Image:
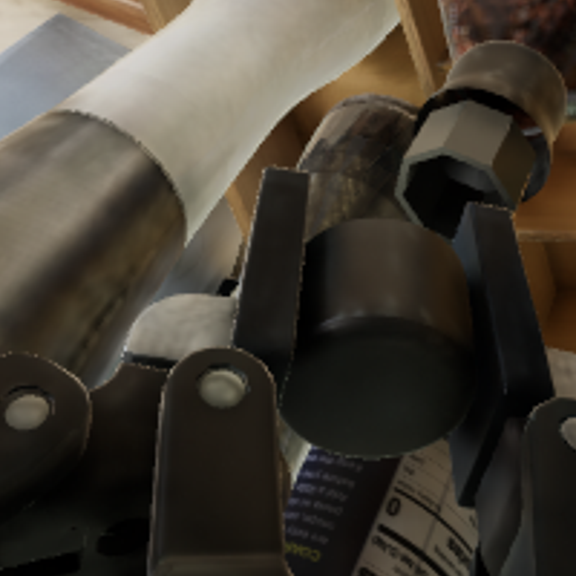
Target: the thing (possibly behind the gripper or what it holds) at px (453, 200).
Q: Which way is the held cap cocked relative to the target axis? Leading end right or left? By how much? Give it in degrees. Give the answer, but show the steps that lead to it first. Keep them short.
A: Leading end at [375, 286]
10 mm back along its center line: [375, 342]
If it were straight, that would be at [347, 338]
The difference has a component of 26.9 px right
At about 7.33 px/mm, that's 26.9 / 7.33 = 3.7 mm
Its rear end leans asin(3.7 / 10) = 22° that way, so its leading end points left
Answer: Left, 22 degrees
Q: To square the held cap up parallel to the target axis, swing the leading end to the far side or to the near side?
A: Near side
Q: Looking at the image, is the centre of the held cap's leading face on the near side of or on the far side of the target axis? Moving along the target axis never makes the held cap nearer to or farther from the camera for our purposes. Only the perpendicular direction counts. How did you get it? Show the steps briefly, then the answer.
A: Leading end at [375, 286], target at [453, 200]
Gap along the axis ≈ 24.8 mm
Pushed straight on, it lands at [432, 180]
Its miss has a component of 7.2 px to the near side
Scale that way ≈ 4.24 px/mm
Offset = 7.2 / 4.24 = 1.7 mm
Answer: Near side
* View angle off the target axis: 45 degrees
